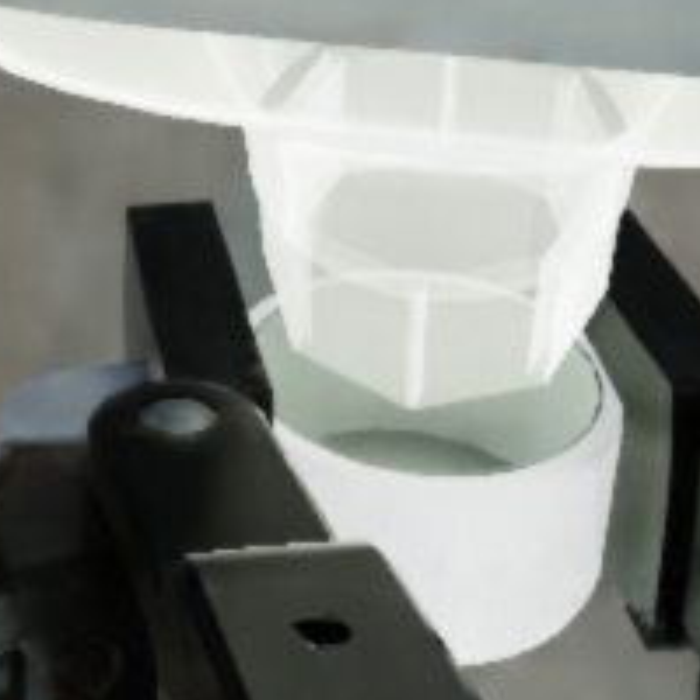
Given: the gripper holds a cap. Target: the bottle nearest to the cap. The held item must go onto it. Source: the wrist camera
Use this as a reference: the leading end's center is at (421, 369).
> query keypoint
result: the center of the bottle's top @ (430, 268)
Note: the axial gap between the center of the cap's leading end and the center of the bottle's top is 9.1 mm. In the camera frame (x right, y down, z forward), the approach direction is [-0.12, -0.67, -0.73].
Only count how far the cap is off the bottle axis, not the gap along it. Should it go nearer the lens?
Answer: No
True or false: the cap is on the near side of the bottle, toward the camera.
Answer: True
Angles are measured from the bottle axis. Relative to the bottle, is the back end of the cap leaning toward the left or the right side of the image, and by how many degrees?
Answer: Toward the left side, 2 degrees
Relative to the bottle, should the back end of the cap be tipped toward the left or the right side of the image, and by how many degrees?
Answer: Toward the right side, 2 degrees
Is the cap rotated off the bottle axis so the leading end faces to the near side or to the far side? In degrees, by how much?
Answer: Far side, 23 degrees
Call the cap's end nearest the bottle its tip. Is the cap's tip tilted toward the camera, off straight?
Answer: No.
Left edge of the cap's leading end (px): (224, 347)
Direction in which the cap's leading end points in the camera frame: [-0.01, -0.90, -0.43]
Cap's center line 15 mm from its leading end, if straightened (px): (415, 472)
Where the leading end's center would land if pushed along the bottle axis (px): (425, 299)
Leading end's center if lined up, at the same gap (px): (426, 339)
